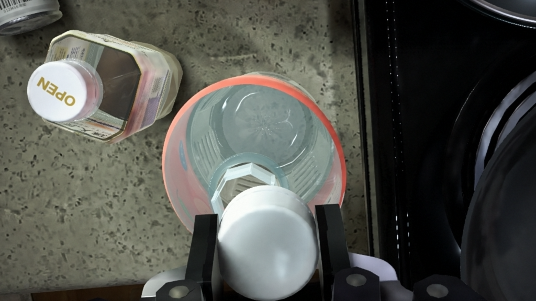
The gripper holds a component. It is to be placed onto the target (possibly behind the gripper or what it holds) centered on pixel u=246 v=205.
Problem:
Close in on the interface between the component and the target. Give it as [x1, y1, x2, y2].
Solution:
[130, 91, 340, 301]
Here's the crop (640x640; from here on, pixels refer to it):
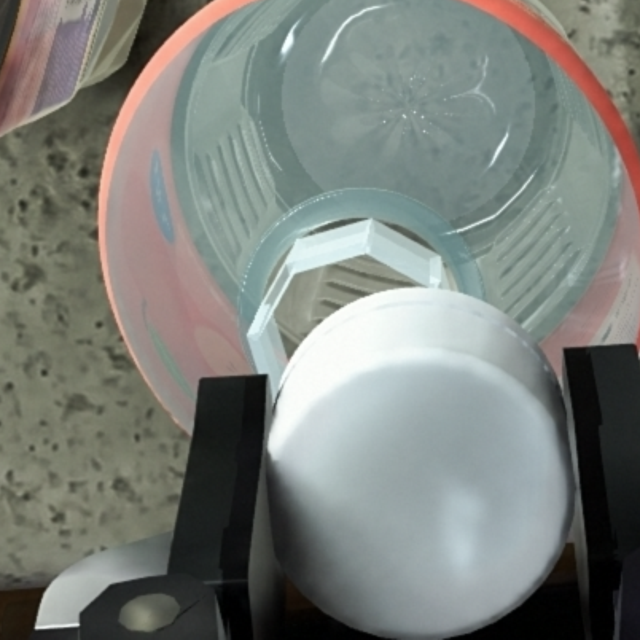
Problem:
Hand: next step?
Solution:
Tilt the component's back end 4° up in the image, pivoting on its leading end. Move the component 7.9 mm left and 2.7 mm up in the image. Then guide it straight on.
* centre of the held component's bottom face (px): [419, 427]
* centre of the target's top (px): [355, 347]
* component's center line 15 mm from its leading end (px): [416, 479]
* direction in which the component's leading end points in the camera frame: [0.03, -0.21, 0.98]
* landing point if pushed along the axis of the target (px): [421, 370]
